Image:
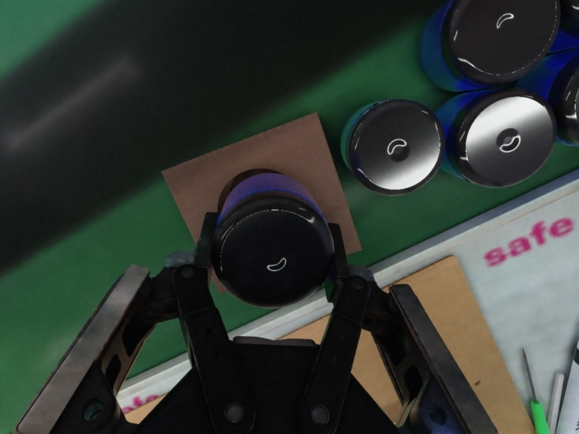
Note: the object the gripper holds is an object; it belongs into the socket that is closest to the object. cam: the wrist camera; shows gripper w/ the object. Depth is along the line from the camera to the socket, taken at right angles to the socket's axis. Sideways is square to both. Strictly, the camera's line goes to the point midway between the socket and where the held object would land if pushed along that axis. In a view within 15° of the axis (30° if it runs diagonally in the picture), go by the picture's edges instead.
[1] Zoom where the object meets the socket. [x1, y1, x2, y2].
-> [150, 110, 350, 310]
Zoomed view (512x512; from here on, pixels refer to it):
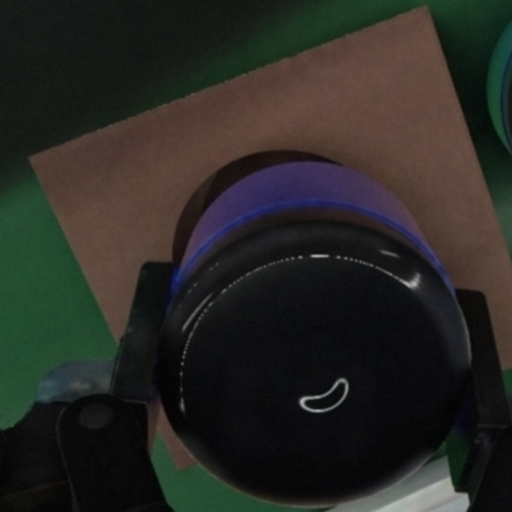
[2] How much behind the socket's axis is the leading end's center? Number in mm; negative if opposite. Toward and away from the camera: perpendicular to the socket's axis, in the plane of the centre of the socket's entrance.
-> -3.2
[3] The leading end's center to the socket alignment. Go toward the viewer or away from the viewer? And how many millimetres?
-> away, 3.2 mm
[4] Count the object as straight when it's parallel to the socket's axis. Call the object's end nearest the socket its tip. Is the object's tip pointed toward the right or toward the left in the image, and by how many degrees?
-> Toward the left, 8°
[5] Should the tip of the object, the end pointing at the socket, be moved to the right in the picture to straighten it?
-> Yes
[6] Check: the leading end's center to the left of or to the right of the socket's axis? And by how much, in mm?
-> right, 6.4 mm
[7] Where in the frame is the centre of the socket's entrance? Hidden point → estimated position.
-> (287, 265)
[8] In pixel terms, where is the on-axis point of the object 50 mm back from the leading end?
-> (316, 373)
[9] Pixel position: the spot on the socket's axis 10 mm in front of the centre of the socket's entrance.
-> (281, 277)
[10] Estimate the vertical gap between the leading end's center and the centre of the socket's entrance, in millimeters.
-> 15.4 mm
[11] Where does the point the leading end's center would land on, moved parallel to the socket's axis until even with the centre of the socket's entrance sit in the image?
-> (314, 263)
